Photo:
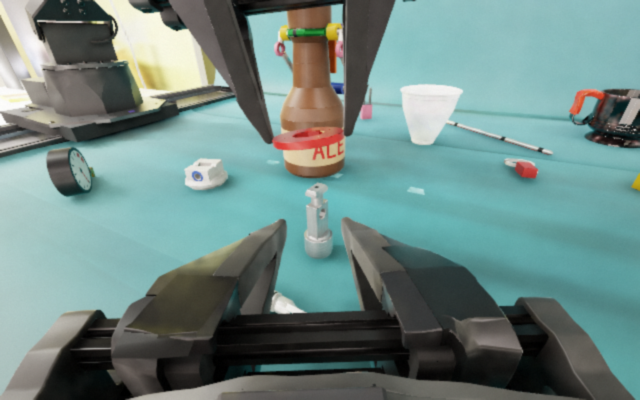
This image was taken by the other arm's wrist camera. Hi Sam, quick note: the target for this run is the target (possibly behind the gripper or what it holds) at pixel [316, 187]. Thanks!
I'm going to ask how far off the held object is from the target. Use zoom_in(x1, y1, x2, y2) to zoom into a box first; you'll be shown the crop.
zoom_in(260, 100, 380, 220)
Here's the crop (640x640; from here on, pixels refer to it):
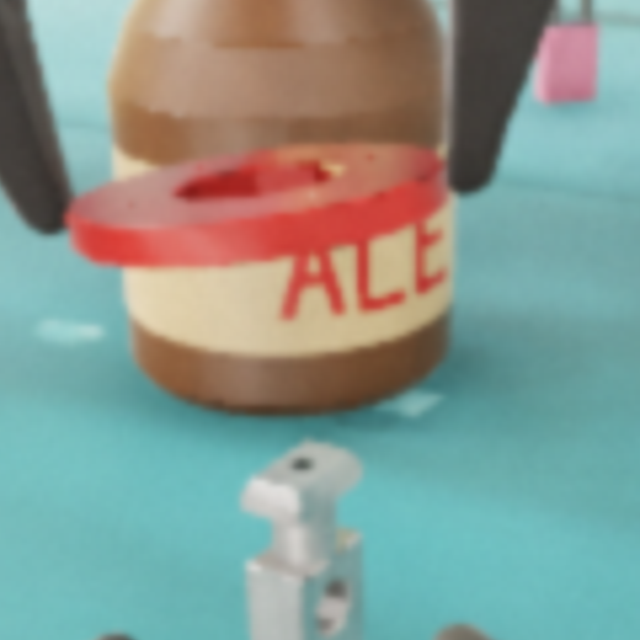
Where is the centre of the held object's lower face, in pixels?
(261, 222)
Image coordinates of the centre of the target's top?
(302, 464)
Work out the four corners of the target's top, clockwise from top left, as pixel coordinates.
(246, 477), (307, 437), (356, 451), (296, 493)
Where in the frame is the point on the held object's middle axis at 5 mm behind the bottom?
(255, 178)
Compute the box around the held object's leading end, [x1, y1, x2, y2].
[72, 180, 447, 272]
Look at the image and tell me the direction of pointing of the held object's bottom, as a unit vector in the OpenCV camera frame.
[0.12, 0.91, 0.39]
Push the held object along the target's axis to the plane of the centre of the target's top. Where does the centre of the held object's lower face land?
(272, 473)
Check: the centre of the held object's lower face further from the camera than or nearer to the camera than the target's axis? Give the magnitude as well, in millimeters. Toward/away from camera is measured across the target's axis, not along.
2.1 mm nearer
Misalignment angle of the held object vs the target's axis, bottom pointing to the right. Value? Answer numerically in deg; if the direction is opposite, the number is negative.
5
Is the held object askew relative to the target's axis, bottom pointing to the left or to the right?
right
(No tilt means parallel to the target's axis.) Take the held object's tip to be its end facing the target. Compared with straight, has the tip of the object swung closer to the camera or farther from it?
closer
